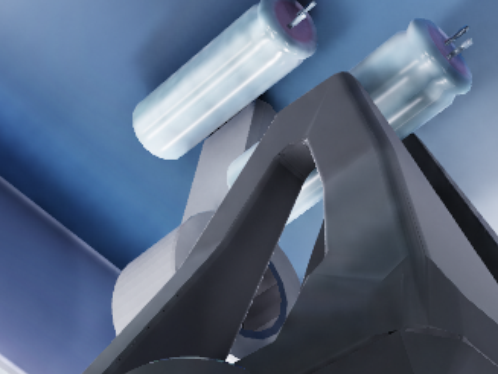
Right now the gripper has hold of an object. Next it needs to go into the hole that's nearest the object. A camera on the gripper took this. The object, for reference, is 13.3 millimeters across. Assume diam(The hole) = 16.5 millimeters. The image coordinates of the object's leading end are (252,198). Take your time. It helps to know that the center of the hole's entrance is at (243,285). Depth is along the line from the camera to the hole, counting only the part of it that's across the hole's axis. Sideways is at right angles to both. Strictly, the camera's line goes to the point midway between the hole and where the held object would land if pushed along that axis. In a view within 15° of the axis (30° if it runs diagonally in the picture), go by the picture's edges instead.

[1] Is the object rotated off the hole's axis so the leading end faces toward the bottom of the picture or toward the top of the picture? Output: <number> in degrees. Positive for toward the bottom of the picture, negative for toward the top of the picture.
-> 1
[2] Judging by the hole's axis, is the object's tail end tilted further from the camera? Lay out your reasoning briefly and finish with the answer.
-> If it were straight, the object would be seen about 52° from end-on
It's seen about 65° from end-on
Its tail end leans 65 - 52 = 13° further from the camera, so its leading end points nearer to the camera
=> Yes
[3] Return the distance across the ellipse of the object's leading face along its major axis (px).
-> 82 px
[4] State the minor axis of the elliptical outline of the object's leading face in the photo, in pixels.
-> 35 px
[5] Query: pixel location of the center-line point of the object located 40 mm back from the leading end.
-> (444,52)
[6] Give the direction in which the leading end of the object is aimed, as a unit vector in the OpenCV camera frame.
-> [-0.73, 0.56, 0.39]
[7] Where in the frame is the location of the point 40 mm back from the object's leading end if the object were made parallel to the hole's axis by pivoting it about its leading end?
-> (431,67)
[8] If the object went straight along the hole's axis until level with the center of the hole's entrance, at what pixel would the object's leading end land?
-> (214,226)
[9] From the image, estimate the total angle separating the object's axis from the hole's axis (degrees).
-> 13 degrees
